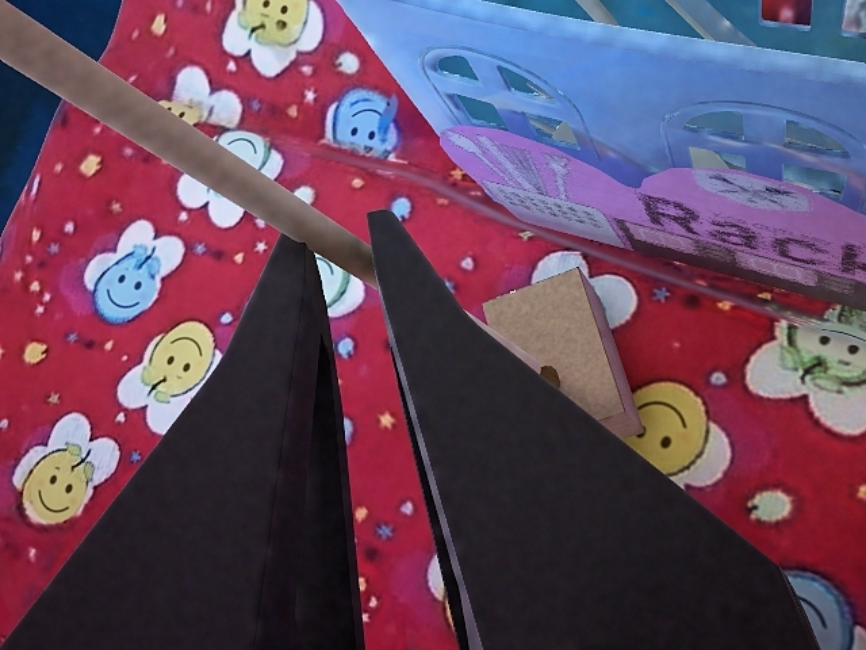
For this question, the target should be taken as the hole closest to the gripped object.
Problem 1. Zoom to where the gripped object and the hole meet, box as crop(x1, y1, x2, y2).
crop(480, 320, 620, 460)
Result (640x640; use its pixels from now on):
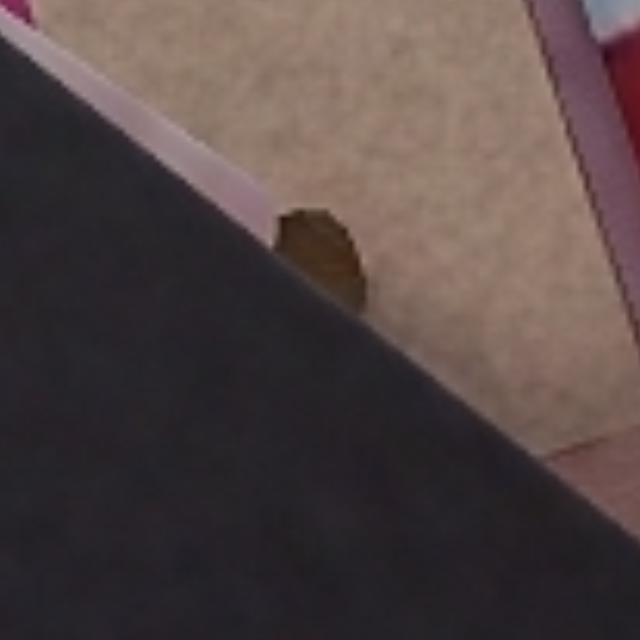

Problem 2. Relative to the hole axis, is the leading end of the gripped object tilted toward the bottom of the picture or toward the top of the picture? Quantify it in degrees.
Can't tell exactly from this view: probably between 17 deg up and 33 deg down. A closer look or another angle would help.

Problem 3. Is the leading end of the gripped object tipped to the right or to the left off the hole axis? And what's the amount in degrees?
Unclear from this view: somewhere between 36 deg left and 15 deg right. A closer look or another angle would help.

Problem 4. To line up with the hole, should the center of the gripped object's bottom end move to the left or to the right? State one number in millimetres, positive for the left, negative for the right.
3

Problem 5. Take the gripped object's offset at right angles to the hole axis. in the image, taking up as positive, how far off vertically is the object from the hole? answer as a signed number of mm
-3 mm

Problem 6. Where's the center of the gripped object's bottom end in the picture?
[232, 226]

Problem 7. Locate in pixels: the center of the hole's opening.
[292, 283]

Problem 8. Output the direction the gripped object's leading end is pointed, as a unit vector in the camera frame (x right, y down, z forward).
[0.35, 0.21, 0.91]

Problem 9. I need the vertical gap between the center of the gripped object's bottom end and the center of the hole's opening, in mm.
24 mm

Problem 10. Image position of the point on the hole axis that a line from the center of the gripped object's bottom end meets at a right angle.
[168, 177]

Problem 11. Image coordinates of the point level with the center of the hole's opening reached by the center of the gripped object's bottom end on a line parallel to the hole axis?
[351, 328]
